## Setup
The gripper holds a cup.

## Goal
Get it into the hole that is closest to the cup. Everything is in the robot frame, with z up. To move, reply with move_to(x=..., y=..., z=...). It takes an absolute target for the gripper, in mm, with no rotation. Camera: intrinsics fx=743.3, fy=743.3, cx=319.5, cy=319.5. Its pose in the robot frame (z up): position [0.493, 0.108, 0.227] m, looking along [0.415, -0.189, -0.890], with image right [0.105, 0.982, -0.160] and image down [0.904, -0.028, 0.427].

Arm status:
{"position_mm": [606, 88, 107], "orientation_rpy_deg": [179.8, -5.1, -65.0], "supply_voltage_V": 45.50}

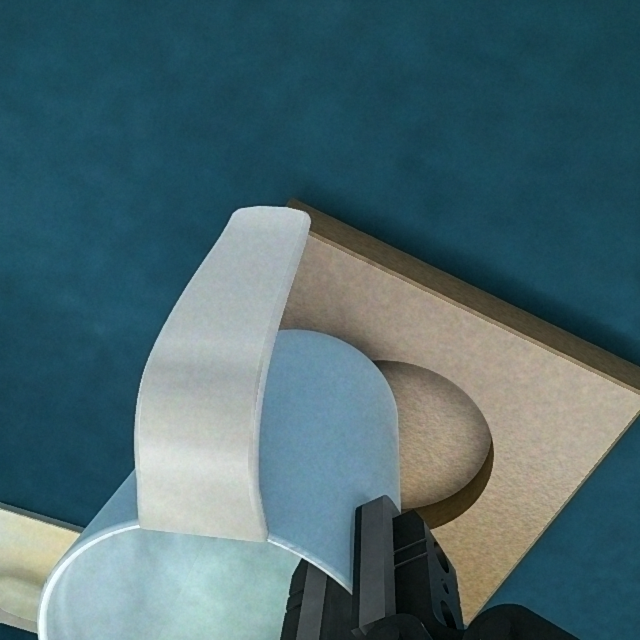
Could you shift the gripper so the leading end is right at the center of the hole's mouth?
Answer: move_to(x=623, y=114, z=106)
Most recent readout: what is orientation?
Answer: [179.8, -5.1, -65.0]
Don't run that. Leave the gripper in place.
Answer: move_to(x=606, y=88, z=107)
